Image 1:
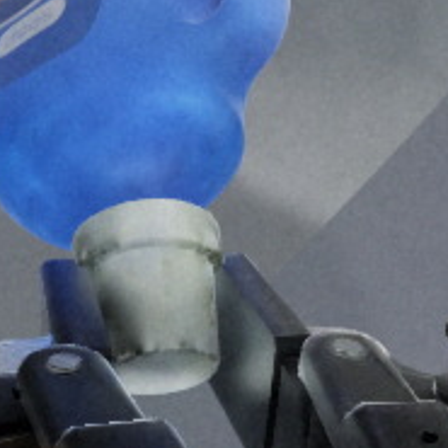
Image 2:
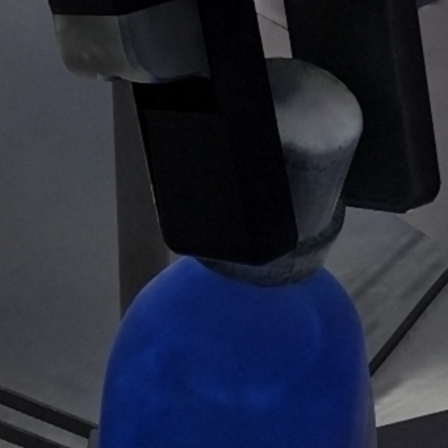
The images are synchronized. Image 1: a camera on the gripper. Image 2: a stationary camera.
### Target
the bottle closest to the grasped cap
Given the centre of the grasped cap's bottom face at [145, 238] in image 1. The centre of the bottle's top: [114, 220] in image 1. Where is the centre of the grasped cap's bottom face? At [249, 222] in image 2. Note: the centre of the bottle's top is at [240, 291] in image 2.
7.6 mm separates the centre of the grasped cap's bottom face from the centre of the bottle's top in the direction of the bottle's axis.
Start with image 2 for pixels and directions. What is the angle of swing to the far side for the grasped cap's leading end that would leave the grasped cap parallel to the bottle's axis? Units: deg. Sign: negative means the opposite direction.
-2

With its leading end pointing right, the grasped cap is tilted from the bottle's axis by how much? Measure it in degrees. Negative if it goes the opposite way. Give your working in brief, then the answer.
Leading end at [249, 222]
20 mm back along its center line: [288, 126]
If it were straight, that would be at [253, 118]
The difference has a component of 35.3 px right
At about 7.12 px/mm, that's 35.3 / 7.12 = 5.0 mm
Its back end leans asin(5.0 / 20) = 14° that way, so its leading end points left
=> -14

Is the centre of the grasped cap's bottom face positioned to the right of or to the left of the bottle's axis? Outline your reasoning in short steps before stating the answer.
Leading end at [249, 222], bottle at [240, 291]
Gap along the axis ≈ 7.6 mm
Pushed straight on, it lands at [248, 259]
Its miss has a component of 7.1 px right
Scale that way ≈ 6.71 px/mm
Offset = 7.1 / 6.71 = 1.1 mm
=> right

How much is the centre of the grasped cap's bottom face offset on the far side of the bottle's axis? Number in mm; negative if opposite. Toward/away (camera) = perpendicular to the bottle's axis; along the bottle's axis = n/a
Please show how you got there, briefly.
Image 2: leading end at [249, 222], bottle at [240, 291]
Image 1: leading end at [145, 238], bottle at [114, 220]
Let g be the gap along the axis, d the offset away from image 2's camera, and s the offset to the right in image 2
s ≈ 1.1 mm
In image 2 it looks 10.2 mm out along the axis: 0.7 g + 0.72 d = 10.2
In image 1 it looks 2.7 mm out along the axis: 0.73 g - 0.49 d + 0.48 s = 2.7
Solving: g = 7.6 mm, d = 6.8 mm
=> 6.8
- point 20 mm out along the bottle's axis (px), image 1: [107, 308]
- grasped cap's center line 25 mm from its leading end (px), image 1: [160, 374]
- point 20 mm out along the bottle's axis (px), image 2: [243, 191]
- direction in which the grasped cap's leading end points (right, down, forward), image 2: [-0.27, 0.72, 0.64]
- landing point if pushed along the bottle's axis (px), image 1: [146, 205]
